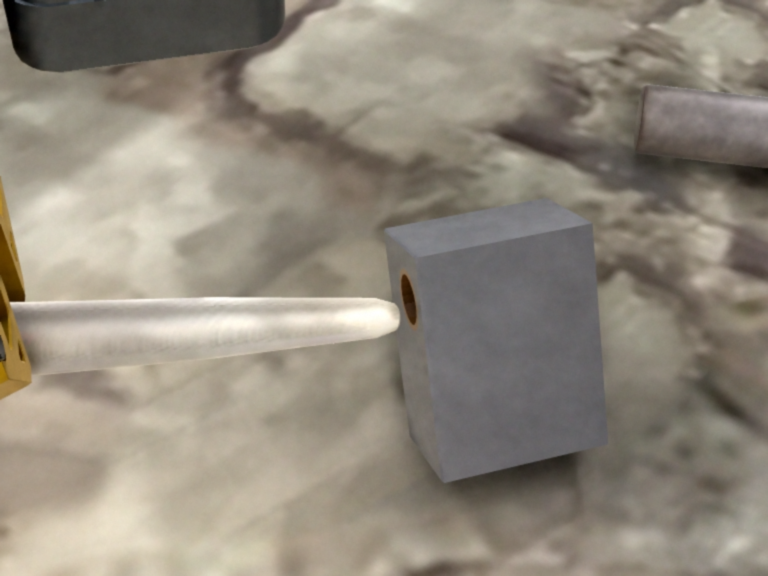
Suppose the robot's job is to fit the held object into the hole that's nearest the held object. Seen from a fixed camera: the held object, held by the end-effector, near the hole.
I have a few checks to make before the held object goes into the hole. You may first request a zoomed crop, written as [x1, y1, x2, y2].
[260, 110, 550, 400]
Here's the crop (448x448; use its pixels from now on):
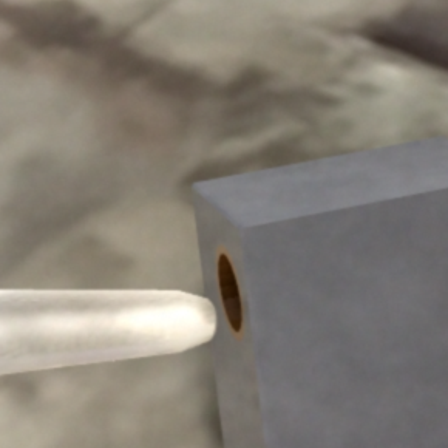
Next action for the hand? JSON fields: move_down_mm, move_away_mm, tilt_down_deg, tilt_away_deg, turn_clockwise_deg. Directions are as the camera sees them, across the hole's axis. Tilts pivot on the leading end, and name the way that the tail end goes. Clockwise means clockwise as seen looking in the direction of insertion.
{"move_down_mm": -3.4, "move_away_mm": 5.7, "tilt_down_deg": 8, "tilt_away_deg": 6, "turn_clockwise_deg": 0}
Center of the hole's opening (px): (229, 292)
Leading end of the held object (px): (211, 319)
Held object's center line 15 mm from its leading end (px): (114, 324)
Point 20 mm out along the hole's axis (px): (102, 318)
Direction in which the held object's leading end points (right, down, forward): [0.95, -0.04, 0.31]
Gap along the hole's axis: 4.8 mm
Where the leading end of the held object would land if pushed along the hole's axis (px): (242, 313)
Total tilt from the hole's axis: 10°
